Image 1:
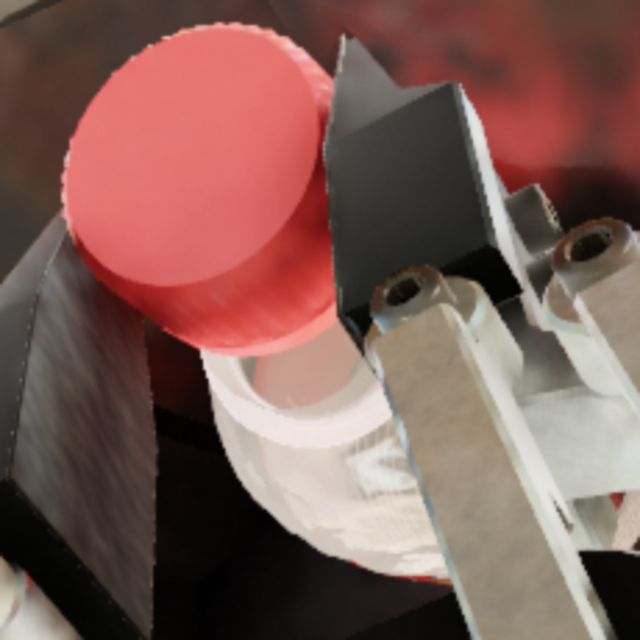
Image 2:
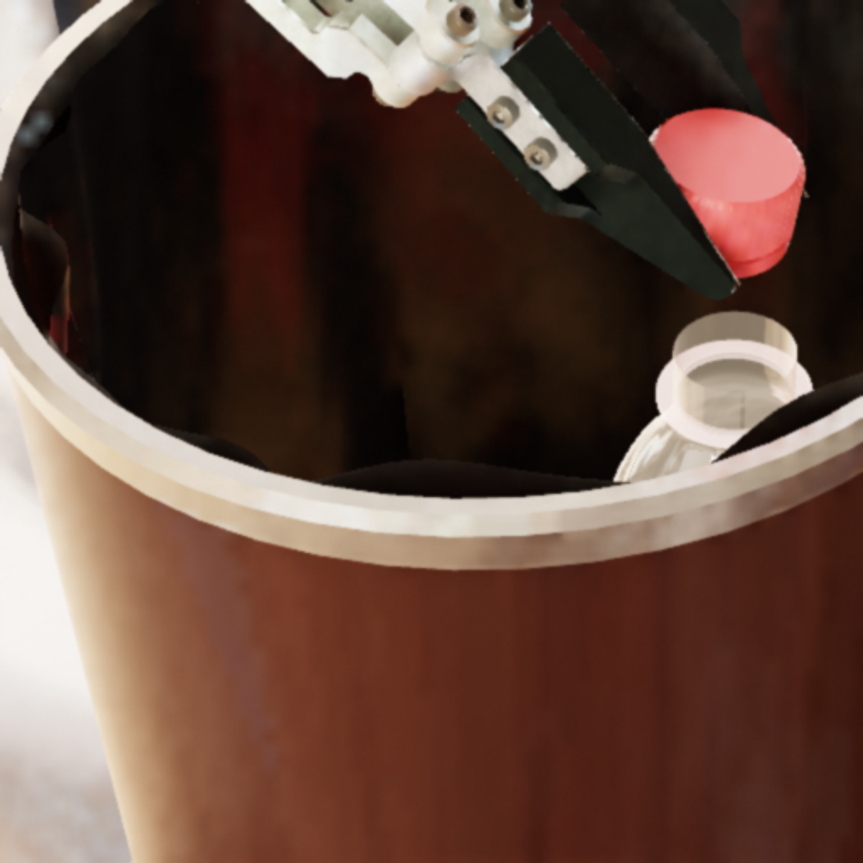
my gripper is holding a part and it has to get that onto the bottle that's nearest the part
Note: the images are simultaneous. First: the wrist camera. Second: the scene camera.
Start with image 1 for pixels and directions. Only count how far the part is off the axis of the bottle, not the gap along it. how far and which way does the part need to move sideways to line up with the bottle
9.3 mm left

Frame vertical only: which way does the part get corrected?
Toward the bottom

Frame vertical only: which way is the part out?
Toward the top

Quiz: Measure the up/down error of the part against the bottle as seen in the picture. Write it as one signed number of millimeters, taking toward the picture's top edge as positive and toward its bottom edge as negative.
+2.0 mm

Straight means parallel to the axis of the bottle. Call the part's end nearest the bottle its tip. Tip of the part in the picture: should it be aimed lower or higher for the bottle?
higher

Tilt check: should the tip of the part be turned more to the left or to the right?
left

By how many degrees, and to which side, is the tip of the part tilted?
5.2° to the right

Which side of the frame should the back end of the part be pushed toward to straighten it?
Right
